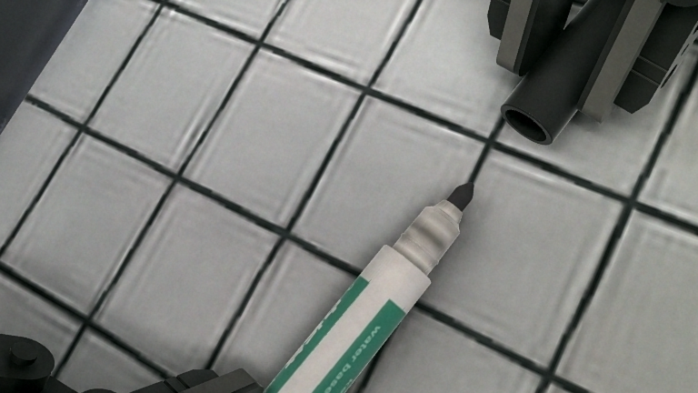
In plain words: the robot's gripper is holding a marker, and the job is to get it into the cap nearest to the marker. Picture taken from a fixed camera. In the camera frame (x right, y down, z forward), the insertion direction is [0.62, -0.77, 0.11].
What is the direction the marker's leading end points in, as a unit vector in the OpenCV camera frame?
[0.63, -0.76, 0.12]
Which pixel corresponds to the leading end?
[472, 183]
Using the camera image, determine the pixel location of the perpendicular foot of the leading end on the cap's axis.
[478, 185]
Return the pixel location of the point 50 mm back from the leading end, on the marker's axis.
[346, 339]
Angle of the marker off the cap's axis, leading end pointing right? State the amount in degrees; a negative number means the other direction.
1
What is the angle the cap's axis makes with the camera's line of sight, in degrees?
70°
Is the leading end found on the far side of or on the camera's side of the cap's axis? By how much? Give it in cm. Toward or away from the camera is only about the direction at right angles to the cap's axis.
Far side, 0.27 cm
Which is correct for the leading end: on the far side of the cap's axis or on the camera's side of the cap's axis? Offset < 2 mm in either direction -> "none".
Far side
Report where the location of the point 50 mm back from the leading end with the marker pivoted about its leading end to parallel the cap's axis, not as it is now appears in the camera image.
[348, 341]
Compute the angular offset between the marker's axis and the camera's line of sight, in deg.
76°
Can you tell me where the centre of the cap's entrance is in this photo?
[525, 125]
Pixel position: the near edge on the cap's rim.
[530, 118]
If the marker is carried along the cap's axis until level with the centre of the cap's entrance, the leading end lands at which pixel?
[518, 124]
